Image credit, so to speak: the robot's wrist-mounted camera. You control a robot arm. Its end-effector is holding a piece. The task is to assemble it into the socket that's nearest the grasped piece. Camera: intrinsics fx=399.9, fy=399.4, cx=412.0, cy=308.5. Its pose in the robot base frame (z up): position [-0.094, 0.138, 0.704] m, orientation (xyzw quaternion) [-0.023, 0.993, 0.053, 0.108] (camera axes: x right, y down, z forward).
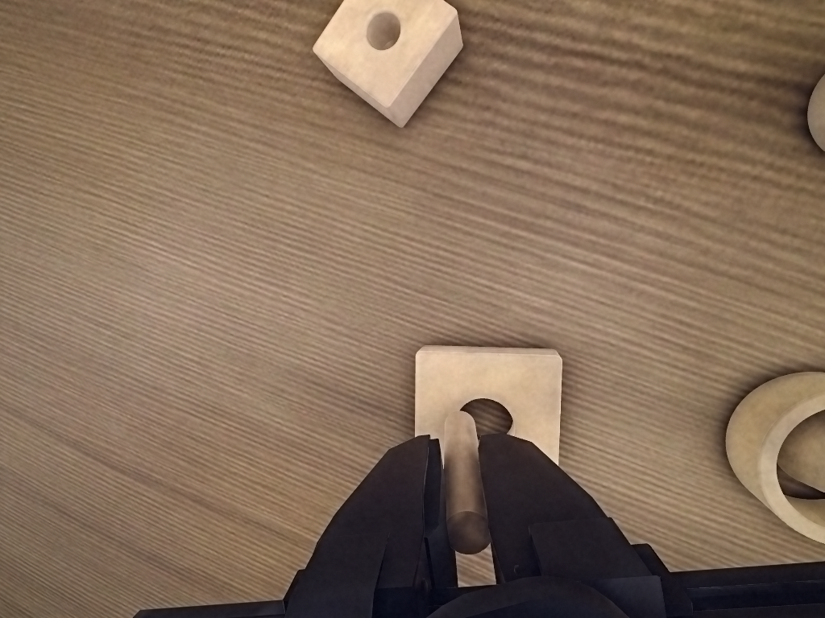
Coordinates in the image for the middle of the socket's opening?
(484, 427)
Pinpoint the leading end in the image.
(459, 424)
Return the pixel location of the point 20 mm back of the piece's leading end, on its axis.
(462, 459)
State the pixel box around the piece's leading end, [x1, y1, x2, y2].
[444, 409, 475, 438]
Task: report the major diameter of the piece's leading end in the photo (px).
31
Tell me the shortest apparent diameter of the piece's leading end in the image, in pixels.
29
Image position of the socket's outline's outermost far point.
(479, 454)
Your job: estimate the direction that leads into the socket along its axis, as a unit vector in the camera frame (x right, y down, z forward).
[0.22, -0.10, 0.97]
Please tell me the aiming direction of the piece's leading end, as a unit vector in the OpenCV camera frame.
[0.09, -0.14, 0.99]
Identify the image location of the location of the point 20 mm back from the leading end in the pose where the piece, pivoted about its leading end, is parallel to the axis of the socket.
(451, 455)
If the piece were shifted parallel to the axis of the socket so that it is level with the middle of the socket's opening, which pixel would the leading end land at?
(461, 419)
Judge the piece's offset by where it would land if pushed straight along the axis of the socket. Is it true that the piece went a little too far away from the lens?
No
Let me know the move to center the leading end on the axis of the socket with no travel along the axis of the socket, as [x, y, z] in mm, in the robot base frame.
[-7.1, 1.7, 0.0]
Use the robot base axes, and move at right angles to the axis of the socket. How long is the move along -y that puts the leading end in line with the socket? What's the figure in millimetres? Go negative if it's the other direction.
-2
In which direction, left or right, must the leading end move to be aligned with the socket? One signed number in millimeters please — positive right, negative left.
7
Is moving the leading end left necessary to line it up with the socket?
No
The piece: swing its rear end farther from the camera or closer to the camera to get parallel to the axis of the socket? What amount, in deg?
1° closer
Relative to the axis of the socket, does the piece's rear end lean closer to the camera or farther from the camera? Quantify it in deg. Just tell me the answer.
1° farther
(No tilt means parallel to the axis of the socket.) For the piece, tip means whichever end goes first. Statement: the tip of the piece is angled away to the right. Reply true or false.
false
